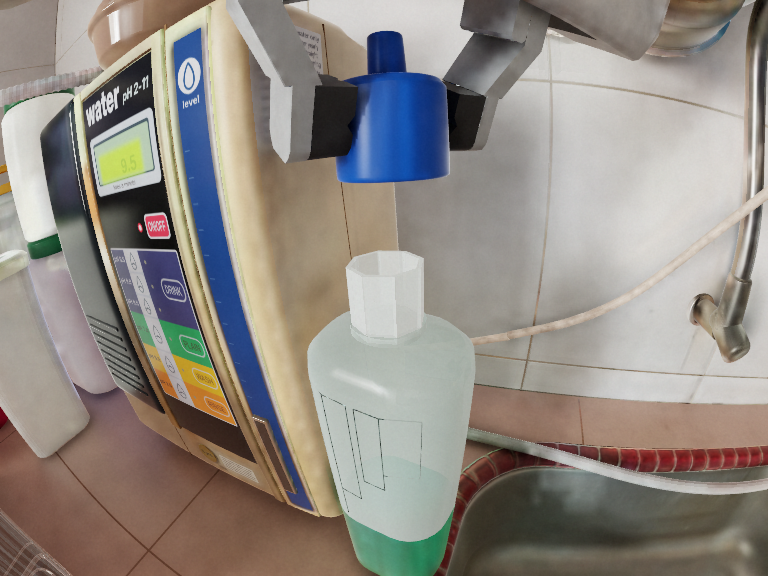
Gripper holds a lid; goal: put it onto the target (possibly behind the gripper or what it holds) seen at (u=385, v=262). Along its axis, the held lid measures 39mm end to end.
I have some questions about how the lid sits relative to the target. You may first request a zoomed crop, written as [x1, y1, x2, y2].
[200, 0, 650, 450]
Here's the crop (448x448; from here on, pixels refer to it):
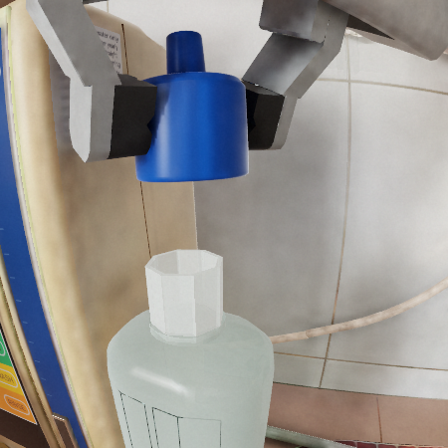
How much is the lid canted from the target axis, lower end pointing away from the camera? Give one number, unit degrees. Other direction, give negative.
-1
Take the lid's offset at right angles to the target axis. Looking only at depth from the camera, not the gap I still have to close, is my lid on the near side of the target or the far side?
It's on the near side.
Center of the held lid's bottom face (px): [192, 176]
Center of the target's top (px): [184, 261]
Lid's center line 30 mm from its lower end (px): [185, 63]
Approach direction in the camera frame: [0.05, 0.91, 0.41]
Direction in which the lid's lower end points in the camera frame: [0.06, 0.92, 0.39]
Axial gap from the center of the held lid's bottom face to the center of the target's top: 26.1 mm
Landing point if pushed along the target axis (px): [196, 269]
